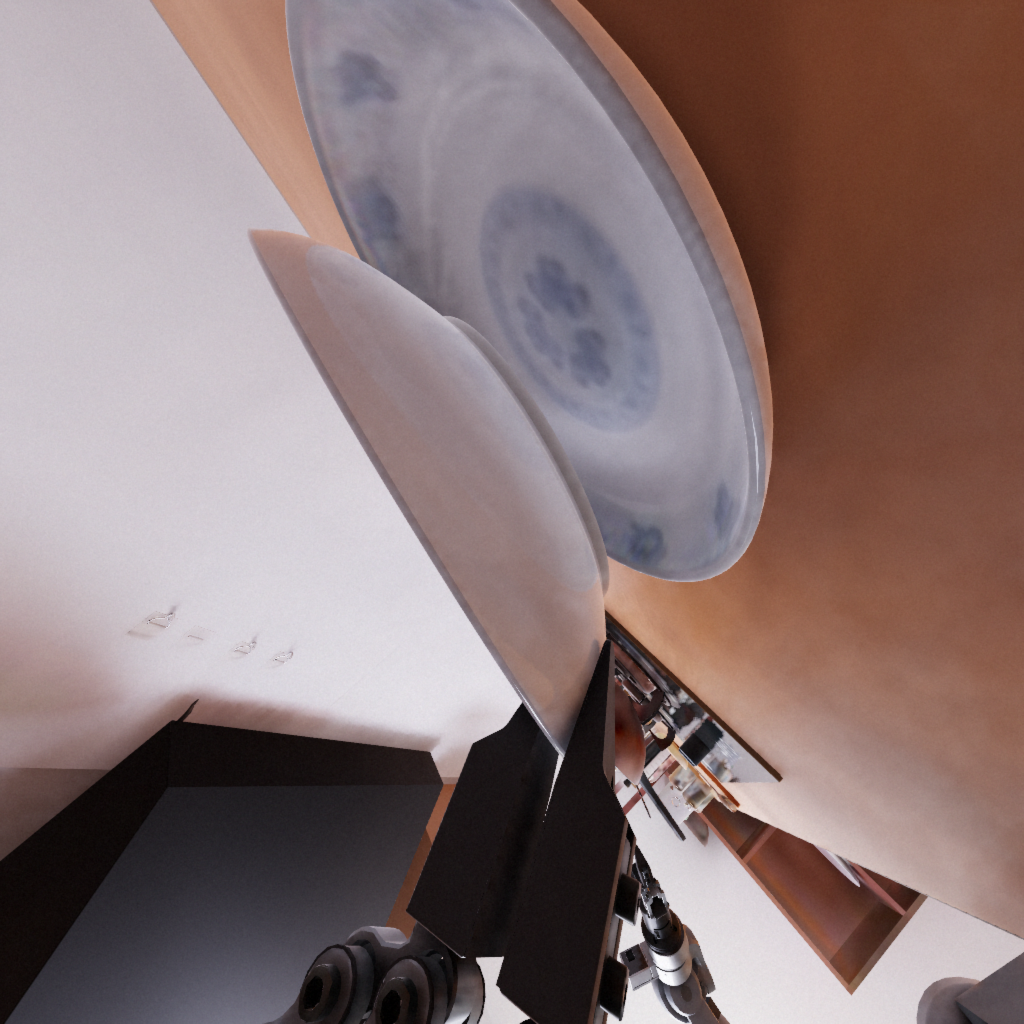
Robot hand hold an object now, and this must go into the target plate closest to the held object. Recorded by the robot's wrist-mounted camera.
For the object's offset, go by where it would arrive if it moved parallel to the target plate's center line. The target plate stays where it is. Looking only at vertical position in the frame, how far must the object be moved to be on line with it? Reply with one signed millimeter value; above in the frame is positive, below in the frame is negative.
+30.5 mm
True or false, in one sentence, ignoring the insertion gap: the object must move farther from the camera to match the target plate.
False, it must not move farther from the camera.
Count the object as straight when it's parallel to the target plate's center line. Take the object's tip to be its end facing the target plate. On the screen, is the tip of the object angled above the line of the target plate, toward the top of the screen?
No
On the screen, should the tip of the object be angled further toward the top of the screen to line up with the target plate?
Yes
